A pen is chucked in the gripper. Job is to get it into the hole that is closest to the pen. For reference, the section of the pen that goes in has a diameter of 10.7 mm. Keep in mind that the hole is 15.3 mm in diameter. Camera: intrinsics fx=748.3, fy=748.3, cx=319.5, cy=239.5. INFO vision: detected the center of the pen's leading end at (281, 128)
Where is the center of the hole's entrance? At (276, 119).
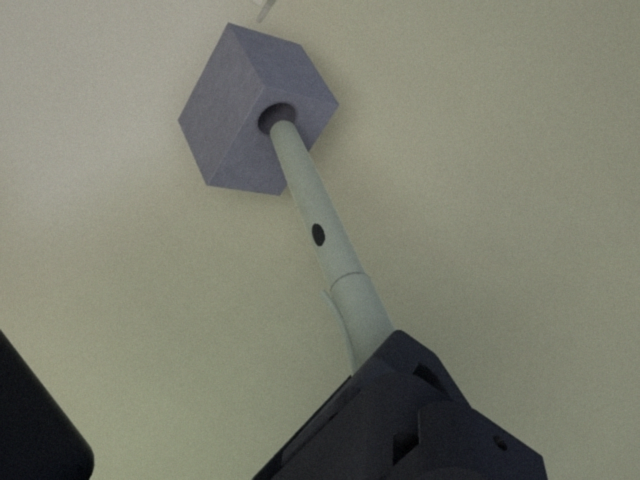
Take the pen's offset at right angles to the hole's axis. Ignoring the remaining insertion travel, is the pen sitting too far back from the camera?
Yes.
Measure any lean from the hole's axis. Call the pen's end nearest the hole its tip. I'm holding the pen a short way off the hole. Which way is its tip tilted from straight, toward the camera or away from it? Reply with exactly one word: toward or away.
away
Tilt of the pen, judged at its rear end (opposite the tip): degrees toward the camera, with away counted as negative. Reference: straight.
9°
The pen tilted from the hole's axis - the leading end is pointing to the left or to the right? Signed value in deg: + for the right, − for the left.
4
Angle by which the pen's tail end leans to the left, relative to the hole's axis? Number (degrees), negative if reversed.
4
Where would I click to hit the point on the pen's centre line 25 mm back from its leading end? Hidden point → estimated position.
(298, 168)
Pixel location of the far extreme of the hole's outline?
(283, 131)
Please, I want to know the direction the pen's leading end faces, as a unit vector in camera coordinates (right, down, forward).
[-0.28, -0.67, 0.69]
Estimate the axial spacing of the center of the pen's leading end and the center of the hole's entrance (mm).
2.9
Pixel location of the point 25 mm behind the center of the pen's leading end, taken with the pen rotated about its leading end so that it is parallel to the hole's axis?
(306, 173)
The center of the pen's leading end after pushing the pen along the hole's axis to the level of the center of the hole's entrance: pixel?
(278, 123)
